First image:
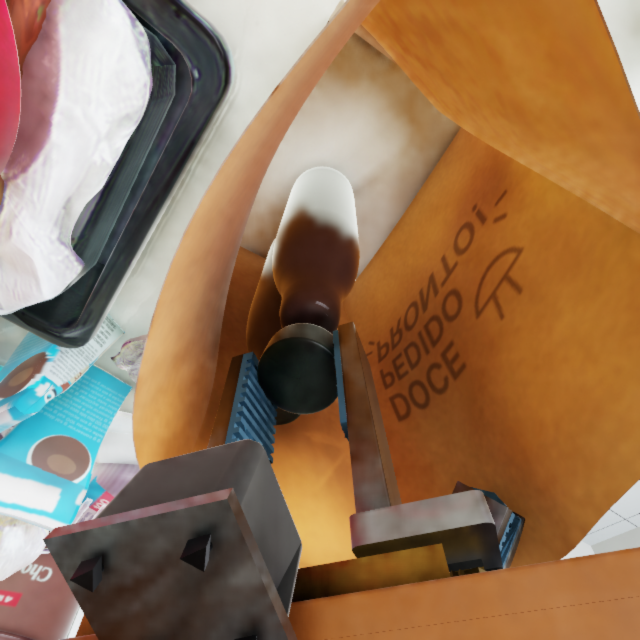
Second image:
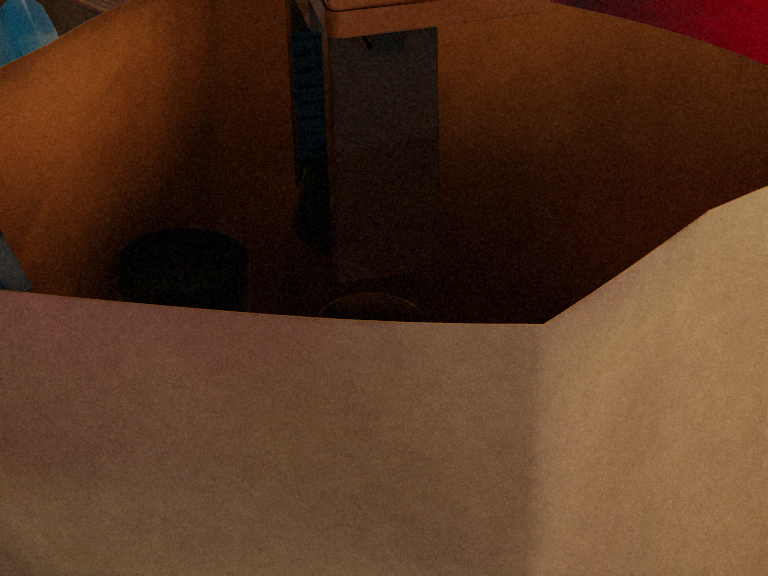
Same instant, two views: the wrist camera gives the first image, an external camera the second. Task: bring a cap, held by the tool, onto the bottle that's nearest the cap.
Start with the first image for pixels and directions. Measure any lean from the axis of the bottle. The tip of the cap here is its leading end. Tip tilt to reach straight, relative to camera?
13° toward the camera.

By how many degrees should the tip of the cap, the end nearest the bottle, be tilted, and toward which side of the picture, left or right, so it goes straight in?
6° to the left

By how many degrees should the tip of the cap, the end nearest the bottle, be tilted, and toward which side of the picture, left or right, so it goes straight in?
6° to the left

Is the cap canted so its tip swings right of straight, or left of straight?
Right

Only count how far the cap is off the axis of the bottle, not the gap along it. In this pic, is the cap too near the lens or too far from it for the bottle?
Too far

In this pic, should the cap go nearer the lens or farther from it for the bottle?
Nearer

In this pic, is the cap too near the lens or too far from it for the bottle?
Too far
